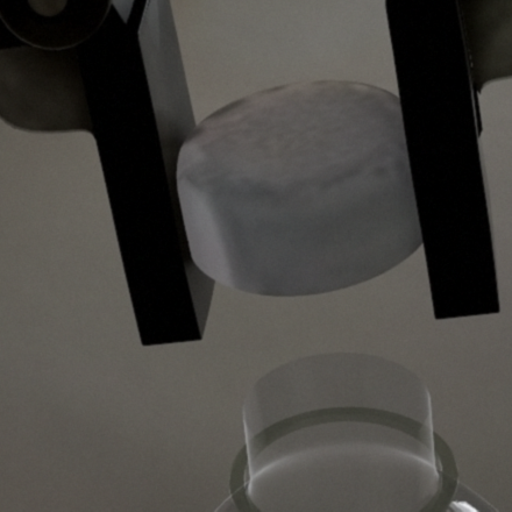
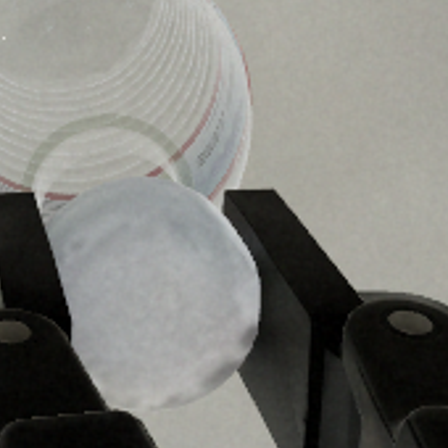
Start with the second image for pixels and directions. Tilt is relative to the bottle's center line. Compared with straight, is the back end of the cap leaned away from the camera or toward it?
Toward the camera

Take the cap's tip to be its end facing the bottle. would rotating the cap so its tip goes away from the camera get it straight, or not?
no

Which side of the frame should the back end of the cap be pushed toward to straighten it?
Left

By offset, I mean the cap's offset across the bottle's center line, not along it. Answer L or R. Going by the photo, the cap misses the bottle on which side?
R

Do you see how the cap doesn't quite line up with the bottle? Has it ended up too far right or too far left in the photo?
It's ended up too far right.

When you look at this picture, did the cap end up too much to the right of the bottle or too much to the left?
right

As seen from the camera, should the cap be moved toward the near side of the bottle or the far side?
far

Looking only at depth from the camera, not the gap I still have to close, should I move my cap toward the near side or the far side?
Toward the far side.
